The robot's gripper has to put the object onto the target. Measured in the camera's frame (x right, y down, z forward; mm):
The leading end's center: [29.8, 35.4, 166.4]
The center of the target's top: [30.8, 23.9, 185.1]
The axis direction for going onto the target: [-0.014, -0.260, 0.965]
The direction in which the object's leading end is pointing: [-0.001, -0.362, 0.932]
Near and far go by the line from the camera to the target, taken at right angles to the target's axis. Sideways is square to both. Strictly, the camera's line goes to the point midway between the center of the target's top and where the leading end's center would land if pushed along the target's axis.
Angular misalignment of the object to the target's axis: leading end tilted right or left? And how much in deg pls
right, 3 degrees
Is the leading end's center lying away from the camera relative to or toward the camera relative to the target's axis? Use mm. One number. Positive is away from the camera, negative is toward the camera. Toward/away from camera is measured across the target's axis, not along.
5.2
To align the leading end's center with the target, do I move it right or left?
right
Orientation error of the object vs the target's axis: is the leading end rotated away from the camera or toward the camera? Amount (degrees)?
toward, 5 degrees
